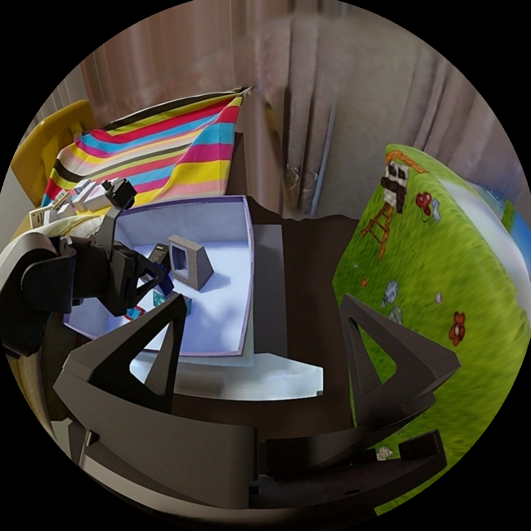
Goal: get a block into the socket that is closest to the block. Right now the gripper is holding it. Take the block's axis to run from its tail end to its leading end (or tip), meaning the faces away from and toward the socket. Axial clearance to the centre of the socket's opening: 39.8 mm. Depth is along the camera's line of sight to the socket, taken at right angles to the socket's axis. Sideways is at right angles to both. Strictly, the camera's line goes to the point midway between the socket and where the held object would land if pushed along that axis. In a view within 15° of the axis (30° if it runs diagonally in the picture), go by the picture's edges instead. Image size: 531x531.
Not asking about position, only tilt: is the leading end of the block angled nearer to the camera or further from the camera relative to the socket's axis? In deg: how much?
14 deg nearer
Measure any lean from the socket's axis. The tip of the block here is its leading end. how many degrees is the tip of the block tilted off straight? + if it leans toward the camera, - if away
+14°
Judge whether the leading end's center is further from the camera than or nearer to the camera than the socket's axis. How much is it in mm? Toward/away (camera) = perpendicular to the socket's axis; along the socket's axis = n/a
Hard to tell from this view: probably between 6.0 mm nearer and 8.0 mm further. I'd look again from closer, or from another side.
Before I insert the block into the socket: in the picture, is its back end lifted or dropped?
Dropped
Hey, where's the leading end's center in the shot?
[165, 274]
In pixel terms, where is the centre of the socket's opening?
[179, 261]
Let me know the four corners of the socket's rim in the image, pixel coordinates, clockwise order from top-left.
[171, 244], [186, 251], [187, 277], [174, 269]
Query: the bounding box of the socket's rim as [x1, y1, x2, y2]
[171, 244, 187, 277]
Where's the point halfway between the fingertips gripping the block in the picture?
[157, 271]
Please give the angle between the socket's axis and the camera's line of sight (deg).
55
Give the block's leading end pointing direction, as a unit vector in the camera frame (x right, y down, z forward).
[0.46, -0.66, 0.60]
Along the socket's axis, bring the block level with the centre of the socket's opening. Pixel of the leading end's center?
[180, 262]
